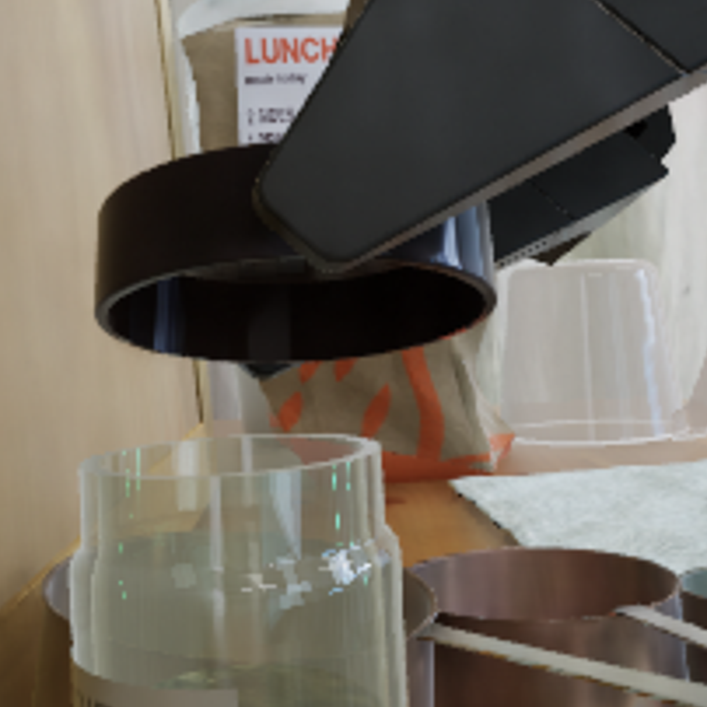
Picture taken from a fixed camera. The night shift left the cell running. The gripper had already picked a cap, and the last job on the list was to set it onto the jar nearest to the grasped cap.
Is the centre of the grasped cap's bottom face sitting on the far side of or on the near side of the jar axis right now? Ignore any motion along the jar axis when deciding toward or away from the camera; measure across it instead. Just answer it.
Near side

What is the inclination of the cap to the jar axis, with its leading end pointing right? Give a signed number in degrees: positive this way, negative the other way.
-1

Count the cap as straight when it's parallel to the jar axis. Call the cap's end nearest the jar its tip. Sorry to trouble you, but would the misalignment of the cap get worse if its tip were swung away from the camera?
No

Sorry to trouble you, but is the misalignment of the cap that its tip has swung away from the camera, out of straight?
No
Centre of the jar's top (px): (231, 453)
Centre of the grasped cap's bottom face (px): (296, 318)
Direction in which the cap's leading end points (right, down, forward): [0.04, 0.94, -0.35]
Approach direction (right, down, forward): [0.06, 1.00, -0.07]
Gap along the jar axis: 16.8 mm
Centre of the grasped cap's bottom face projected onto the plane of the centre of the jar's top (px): (305, 472)
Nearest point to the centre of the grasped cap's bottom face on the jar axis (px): (224, 320)
